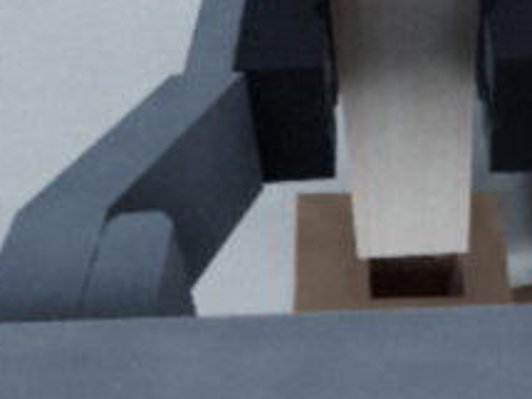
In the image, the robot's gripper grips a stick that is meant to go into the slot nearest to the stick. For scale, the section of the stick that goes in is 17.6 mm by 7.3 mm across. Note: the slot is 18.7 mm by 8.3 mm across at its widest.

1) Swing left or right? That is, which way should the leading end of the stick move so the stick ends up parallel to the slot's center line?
Left
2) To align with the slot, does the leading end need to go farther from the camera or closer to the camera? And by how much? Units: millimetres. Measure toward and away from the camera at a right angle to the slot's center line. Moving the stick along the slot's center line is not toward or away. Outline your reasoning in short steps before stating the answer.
Leading end at (411, 234), slot at (416, 275)
Gap along the axis ≈ 37.2 mm
Pushed straight in, it lands at (393, 305)
Its miss has a component of 36.9 px closer to the camera
Scale that way ≈ 5.41 px/mm
Offset = 36.9 / 5.41 = 6.8 mm
Final answer: Farther, 6.8 mm
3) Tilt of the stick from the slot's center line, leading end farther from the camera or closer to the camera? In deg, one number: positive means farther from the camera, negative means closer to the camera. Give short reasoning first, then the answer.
Leading end at (411, 234)
50 mm back along its center line: (405, 25)
If it were straight, that would be at (452, 78)
The difference has a component of 39.6 px farther from the camera
At about 7.09 px/mm, that's 39.6 / 7.09 = 5.6 mm
Its rear end leans asin(5.6 / 50) = 6° that way, so its leading end points closer to the camera
Final answer: -6
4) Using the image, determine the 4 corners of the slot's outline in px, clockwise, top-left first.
(368, 253), (460, 252), (465, 296), (370, 299)
